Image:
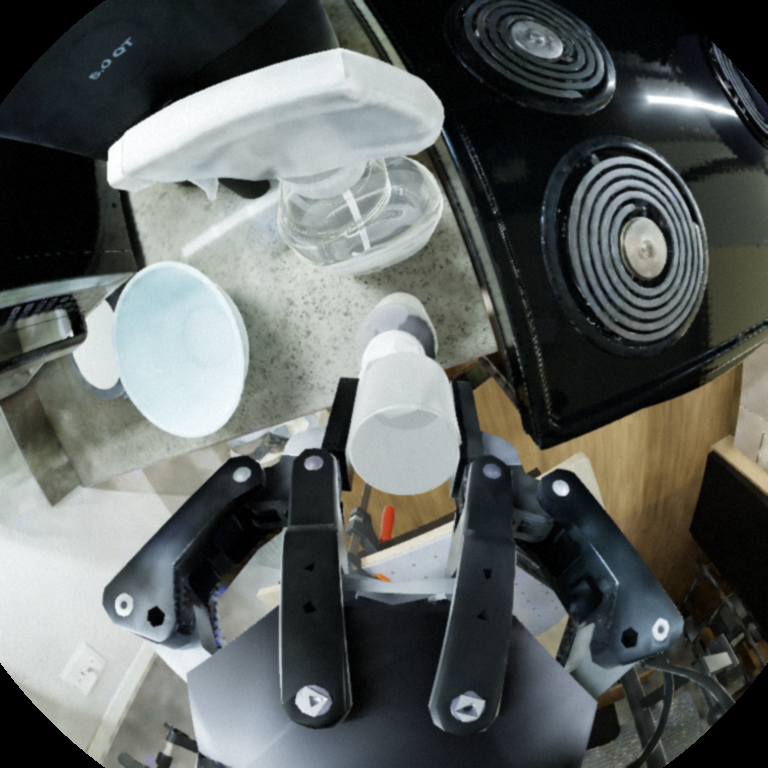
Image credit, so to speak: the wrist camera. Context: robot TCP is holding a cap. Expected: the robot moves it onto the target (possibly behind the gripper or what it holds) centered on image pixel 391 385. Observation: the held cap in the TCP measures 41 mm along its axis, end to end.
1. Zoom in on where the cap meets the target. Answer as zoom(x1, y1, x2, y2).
zoom(320, 290, 510, 480)
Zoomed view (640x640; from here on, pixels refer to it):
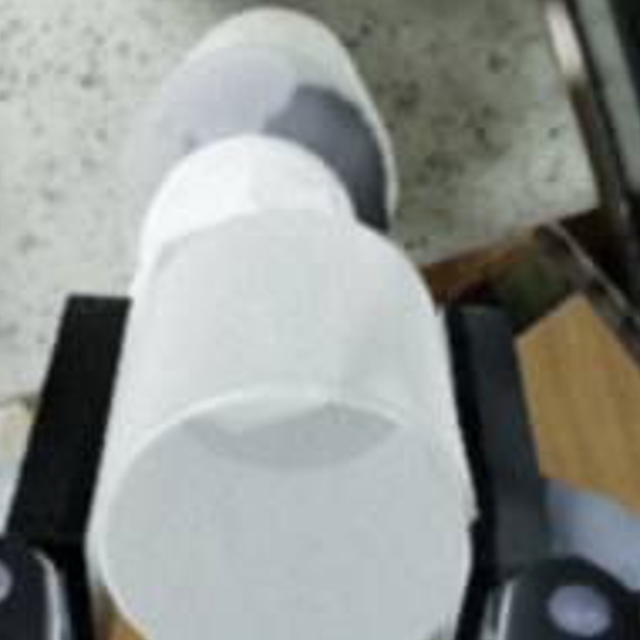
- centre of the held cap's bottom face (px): (289, 350)
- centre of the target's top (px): (241, 322)
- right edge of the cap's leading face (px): (437, 361)
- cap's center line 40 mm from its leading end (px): (284, 550)
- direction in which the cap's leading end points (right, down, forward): [0.07, -0.41, 0.91]
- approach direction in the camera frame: [0.07, -0.33, 0.94]
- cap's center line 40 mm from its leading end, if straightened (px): (285, 519)
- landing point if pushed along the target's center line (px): (289, 337)
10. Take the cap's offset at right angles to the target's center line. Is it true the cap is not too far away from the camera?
No
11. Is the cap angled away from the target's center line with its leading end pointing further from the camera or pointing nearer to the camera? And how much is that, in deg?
nearer, 5°
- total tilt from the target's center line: 5°
